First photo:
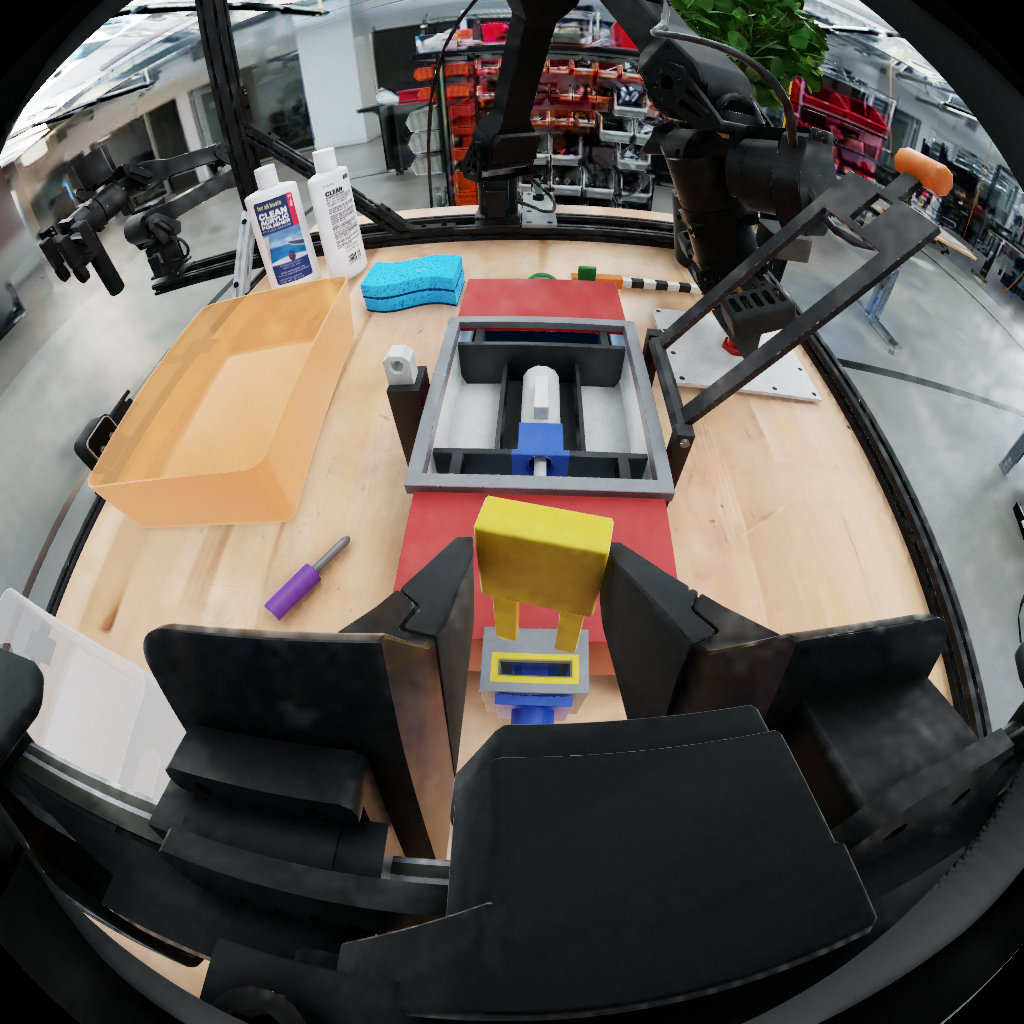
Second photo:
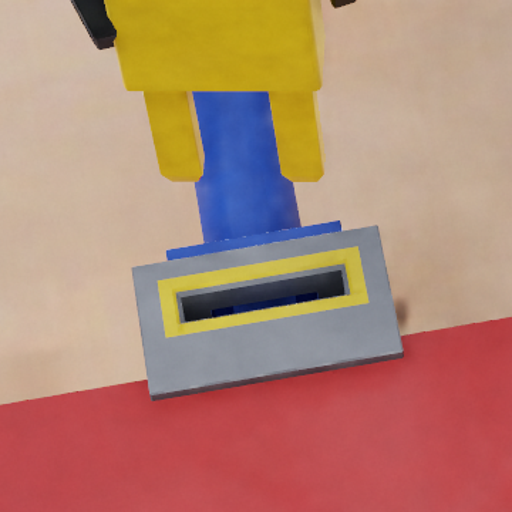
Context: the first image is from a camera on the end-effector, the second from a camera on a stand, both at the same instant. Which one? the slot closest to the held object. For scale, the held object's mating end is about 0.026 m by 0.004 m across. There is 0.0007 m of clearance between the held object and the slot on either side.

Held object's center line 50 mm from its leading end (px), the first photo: (542, 552)
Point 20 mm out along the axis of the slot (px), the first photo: (536, 652)
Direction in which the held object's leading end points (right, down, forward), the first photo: [0.01, 0.67, 0.74]
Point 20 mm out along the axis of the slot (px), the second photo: (250, 218)
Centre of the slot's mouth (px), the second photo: (262, 291)
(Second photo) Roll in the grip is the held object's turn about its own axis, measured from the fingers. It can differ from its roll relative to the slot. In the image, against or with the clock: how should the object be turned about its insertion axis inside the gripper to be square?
against the clock
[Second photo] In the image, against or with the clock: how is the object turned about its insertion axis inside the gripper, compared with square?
with the clock
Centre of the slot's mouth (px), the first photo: (535, 668)
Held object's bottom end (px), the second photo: (245, 178)
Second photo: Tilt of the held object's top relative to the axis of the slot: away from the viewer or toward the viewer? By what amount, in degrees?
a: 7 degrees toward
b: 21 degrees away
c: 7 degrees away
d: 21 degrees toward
a
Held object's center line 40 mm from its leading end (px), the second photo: (220, 38)
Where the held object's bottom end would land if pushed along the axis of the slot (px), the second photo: (264, 290)
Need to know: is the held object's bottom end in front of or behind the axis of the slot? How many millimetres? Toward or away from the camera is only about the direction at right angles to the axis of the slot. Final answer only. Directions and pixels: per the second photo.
Behind, 0.3 mm
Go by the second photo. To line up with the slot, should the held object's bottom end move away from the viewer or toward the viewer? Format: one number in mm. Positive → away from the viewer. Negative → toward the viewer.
-0.3
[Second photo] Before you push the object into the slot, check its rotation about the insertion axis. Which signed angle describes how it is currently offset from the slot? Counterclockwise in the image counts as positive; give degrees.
-12°
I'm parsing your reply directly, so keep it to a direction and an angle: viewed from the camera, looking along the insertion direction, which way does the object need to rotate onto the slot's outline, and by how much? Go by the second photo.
counterclockwise 12°
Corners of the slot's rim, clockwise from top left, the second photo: (175, 290), (343, 261), (349, 292), (180, 322)
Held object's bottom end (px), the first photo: (536, 644)
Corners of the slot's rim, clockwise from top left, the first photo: (498, 658), (572, 661), (571, 677), (497, 674)
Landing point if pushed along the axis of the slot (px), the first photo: (534, 668)
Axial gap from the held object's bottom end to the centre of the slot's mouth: 30.0 mm
